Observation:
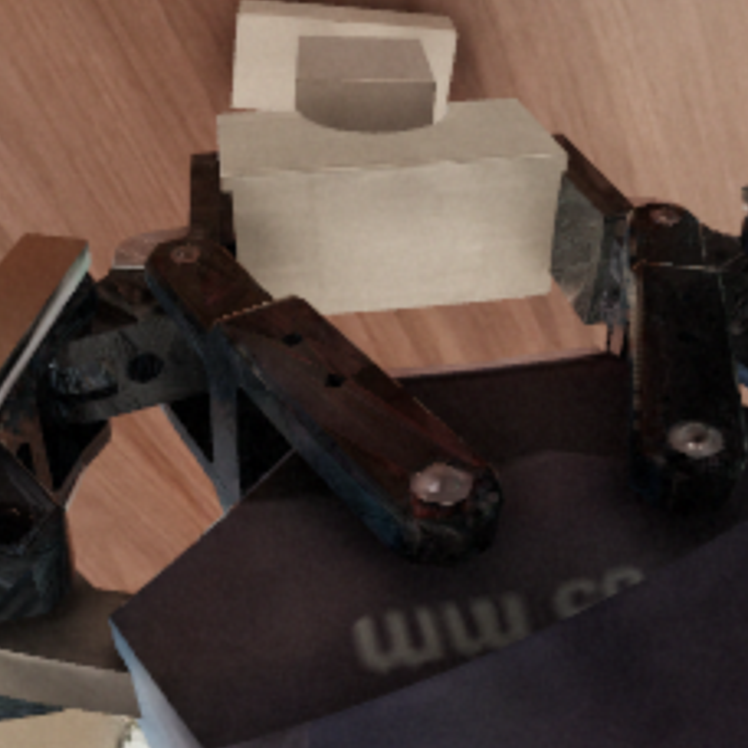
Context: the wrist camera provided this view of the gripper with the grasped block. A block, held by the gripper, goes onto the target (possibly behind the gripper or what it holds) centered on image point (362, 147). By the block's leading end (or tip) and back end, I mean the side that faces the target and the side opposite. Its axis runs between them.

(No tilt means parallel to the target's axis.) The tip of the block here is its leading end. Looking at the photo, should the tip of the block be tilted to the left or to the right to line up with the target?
To the right.
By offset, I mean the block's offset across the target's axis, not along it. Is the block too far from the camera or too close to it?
Too far from the camera, by 3.0 mm.
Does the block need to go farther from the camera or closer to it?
Closer to the camera, by 3.0 mm.
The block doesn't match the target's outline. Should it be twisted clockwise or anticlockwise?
clockwise
